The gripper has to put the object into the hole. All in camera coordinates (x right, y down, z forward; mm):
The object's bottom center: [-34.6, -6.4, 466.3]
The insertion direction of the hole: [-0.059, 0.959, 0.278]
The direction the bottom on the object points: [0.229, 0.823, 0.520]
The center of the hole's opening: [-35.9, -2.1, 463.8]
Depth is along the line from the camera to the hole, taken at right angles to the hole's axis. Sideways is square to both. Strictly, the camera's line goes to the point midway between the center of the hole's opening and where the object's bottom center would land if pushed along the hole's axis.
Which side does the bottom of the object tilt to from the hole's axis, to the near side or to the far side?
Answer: Far side
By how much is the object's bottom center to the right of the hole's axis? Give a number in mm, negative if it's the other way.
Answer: 1
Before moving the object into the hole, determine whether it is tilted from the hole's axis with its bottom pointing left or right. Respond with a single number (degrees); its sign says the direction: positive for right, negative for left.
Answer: 17
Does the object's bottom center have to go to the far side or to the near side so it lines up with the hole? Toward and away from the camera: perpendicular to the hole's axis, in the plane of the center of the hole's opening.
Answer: Near side
